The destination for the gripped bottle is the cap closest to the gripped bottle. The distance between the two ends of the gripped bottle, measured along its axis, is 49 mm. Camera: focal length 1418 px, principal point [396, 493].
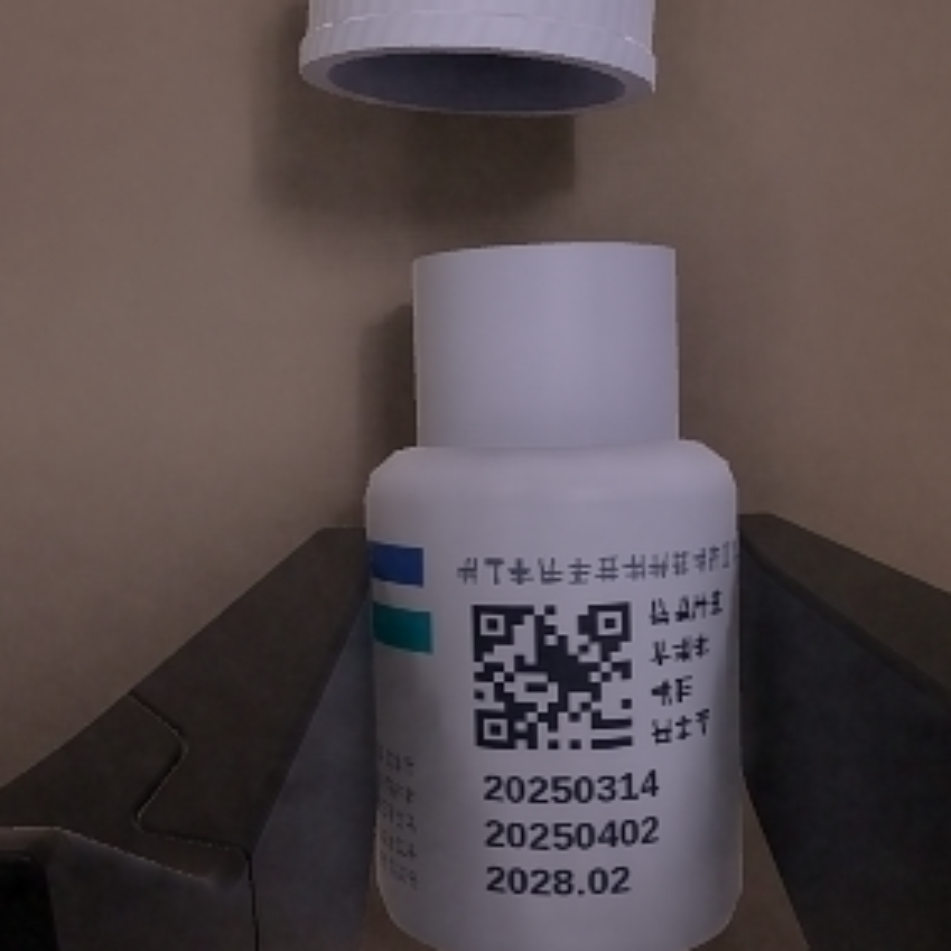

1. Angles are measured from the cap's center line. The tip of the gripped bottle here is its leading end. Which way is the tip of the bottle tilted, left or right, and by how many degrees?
Left, 5 degrees
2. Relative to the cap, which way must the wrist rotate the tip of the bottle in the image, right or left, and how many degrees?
Right, 5 degrees
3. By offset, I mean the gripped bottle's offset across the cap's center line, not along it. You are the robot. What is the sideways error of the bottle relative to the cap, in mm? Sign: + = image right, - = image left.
+5.5 mm
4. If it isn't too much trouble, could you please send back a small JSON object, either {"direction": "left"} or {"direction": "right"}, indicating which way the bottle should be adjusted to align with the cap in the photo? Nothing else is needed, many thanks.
{"direction": "left"}
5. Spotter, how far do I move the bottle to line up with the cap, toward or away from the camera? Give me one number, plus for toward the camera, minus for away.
+2.8 mm
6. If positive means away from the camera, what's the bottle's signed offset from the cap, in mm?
+2.8 mm
